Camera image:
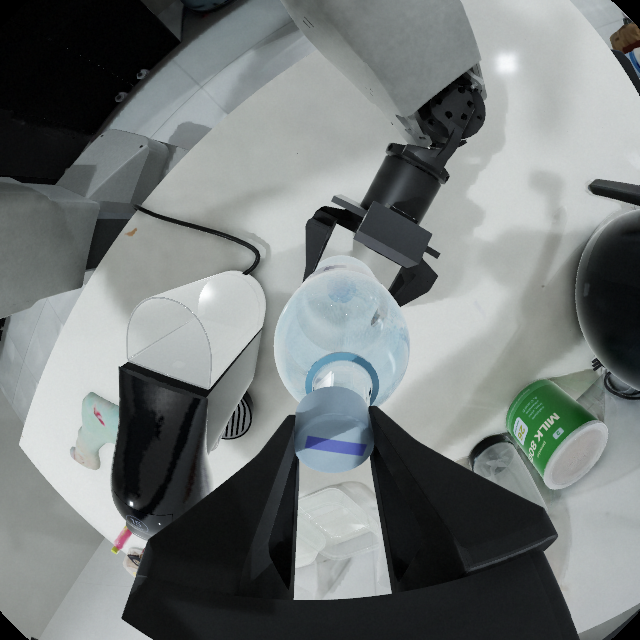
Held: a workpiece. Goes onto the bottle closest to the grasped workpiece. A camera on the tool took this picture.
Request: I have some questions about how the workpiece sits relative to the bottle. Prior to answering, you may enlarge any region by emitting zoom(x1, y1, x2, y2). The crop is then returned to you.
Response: zoom(250, 340, 390, 480)
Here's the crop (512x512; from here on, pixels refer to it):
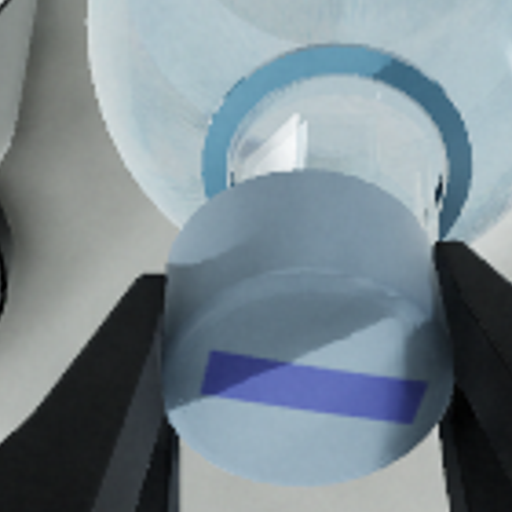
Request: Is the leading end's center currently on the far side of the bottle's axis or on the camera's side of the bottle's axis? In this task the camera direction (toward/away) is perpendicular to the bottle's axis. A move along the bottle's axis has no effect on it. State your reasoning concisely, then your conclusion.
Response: Leading end at (300, 284), bottle at (336, 256)
Gap along the axis ≈ 2.1 mm
Pushed straight on, it lands at (301, 274)
Its miss has a component of 18.5 px away from the camera
Scale that way ≈ 7.78 px/mm
Offset = 18.5 / 7.78 = 2.4 mm
Answer: far side
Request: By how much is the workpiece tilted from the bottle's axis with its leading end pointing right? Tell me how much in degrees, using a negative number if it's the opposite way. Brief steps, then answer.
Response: Leading end at (300, 284)
10 mm back along its center line: (305, 344)
If it were straight, that would be at (297, 341)
The difference has a component of 7.7 px right
At about 10.3 px/mm, that's 7.7 / 10.3 = 0.7 mm
Its back end leans asin(0.7 / 10) = 4° that way, so its leading end points left
Answer: -4
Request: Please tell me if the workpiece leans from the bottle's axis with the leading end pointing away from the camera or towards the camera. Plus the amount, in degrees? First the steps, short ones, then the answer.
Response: Leading end at (300, 284)
10 mm back along its center line: (305, 344)
If it were straight, that would be at (297, 341)
The difference has a component of 2.7 px away from the camera
At about 8.01 px/mm, that's 2.7 / 8.01 = 0.3 mm
Its back end leans asin(0.3 / 10) = 2° that way, so its leading end points towards the camera
Answer: towards, 2°
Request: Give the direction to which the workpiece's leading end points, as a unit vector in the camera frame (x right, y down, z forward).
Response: [-0.01, -0.30, 0.95]
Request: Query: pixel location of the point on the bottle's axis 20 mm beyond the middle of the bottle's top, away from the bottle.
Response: (335, 373)
